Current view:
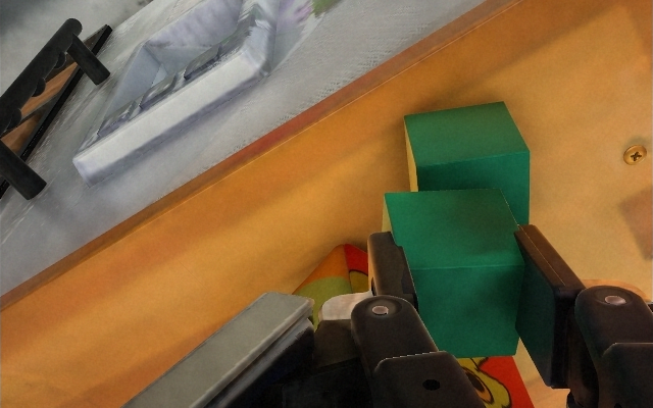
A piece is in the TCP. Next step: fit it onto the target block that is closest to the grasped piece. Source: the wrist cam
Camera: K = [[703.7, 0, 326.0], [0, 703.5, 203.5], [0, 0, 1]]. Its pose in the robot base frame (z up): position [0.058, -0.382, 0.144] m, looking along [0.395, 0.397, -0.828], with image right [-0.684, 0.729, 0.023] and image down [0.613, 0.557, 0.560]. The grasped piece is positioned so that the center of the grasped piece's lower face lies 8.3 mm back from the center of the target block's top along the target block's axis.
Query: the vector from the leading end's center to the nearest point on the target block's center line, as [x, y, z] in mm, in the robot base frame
[-10.2, 5.5, 0.0]

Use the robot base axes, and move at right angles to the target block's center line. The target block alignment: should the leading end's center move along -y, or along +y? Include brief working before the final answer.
Move right ≈ 11.6 mm, along [-0.89, 0.46, 0.00]
Move farther from the camera ≈ 0.2 mm, along [0.46, 0.89, 0.00]
y: 11.6 × 0.46 + 0.2 × 0.89 = 5.5 mm
Answer: +y

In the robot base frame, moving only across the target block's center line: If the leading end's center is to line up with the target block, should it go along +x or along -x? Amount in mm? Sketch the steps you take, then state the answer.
Move right ≈ 11.6 mm, along [-0.89, 0.46, 0.00]
Move farther from the camera ≈ 0.2 mm, along [0.46, 0.89, 0.00]
x: 11.6 × -0.89 + 0.2 × 0.46 = -10.2 mm
Answer: 10.2 mm -x

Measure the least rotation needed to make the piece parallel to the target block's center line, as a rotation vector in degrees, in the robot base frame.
[3, 0, 0]

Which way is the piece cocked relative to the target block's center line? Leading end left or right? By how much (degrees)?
2 degrees left

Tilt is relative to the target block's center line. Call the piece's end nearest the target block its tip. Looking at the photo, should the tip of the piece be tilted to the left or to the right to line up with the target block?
To the right.

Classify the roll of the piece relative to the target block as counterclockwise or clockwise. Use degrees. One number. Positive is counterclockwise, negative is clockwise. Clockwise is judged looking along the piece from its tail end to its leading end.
-8

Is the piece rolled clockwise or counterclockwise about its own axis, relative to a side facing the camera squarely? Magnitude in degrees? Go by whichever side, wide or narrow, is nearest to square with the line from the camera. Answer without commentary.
18 degrees clockwise

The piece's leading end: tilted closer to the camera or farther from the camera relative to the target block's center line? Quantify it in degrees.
2 degrees closer

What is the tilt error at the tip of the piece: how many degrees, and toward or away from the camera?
2° toward the camera

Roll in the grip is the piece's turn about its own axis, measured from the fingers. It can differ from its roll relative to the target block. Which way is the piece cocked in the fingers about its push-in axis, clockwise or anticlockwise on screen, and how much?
clockwise, 2°

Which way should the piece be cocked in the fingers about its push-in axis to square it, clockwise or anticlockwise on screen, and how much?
anticlockwise, 2°

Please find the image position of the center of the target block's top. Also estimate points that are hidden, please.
(474, 205)

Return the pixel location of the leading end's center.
(437, 235)

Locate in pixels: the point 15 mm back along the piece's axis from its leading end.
(449, 274)

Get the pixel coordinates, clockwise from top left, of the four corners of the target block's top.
(415, 166), (531, 150), (529, 241), (423, 255)

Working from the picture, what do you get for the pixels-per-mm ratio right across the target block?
3.8

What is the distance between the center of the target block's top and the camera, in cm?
19.2 cm

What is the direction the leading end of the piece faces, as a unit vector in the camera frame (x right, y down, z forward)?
[-0.07, -0.58, 0.81]

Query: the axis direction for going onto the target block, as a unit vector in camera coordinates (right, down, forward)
[-0.02, -0.56, 0.83]

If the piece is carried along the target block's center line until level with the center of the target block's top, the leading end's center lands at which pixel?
(432, 217)

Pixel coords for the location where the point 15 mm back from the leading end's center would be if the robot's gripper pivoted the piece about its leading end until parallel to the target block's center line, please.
(446, 272)
